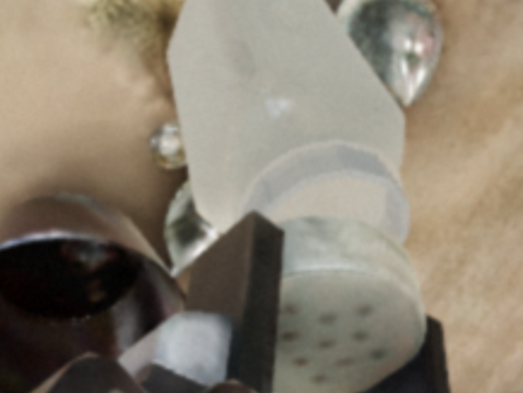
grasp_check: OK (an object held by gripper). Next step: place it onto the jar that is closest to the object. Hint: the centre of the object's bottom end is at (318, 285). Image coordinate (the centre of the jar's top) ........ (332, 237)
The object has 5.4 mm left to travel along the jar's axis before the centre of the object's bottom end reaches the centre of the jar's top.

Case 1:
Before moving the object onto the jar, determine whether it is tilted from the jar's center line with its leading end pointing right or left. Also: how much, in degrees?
right, 11.7°
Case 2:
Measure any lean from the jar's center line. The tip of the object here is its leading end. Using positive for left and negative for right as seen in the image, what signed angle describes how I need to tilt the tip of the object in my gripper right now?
11.7°
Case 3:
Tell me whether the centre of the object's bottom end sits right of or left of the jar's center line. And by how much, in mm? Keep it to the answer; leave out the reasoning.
left, 6.5 mm
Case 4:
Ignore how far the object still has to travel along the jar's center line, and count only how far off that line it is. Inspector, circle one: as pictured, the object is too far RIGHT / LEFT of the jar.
Left
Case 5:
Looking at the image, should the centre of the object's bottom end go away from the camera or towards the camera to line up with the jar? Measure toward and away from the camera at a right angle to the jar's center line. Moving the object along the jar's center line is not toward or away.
towards
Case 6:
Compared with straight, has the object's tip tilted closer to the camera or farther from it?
Farther from the camera.
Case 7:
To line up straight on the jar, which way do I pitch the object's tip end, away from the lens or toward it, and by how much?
Toward the lens, 3.8°
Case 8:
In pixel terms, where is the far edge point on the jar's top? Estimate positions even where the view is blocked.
(352, 289)
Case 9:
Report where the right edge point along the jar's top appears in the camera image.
(410, 205)
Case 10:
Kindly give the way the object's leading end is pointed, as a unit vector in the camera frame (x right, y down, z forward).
[-0.10, -0.55, 0.83]
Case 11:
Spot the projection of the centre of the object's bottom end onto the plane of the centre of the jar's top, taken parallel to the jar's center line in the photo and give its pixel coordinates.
(311, 268)
